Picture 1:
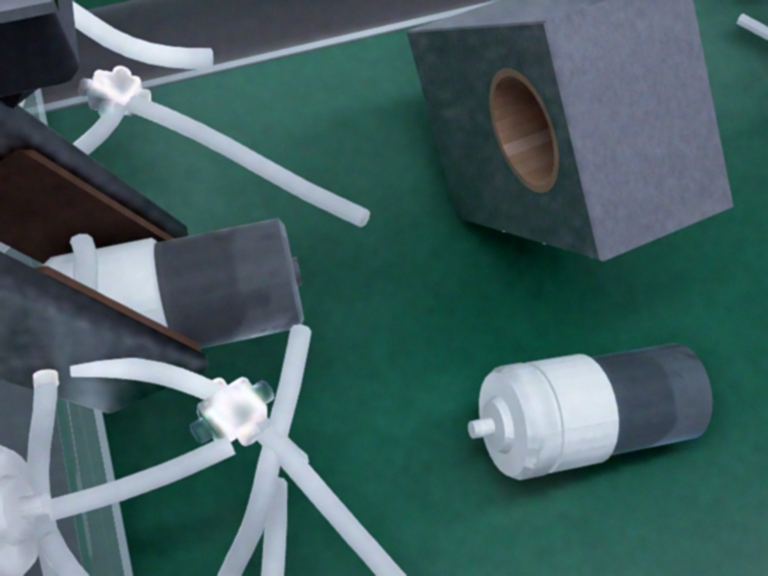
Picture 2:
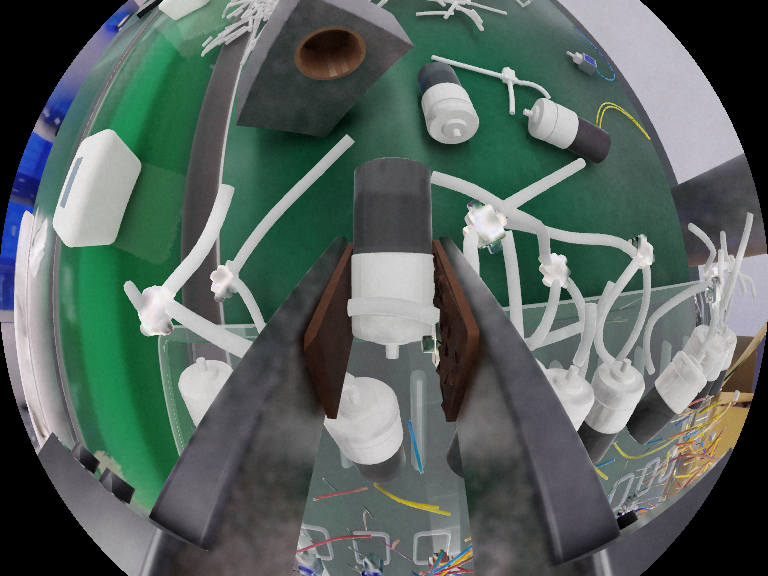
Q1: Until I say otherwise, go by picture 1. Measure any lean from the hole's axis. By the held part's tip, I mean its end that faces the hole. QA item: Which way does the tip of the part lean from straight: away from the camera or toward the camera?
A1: The tip leans 13° toward the camera.
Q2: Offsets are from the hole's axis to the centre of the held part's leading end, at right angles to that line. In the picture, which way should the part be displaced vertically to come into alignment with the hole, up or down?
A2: Up
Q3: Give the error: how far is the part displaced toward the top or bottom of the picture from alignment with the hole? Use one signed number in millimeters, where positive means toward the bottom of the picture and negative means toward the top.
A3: +11.5 mm
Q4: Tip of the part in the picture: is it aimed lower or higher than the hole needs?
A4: lower
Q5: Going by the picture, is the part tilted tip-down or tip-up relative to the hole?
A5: tip-down
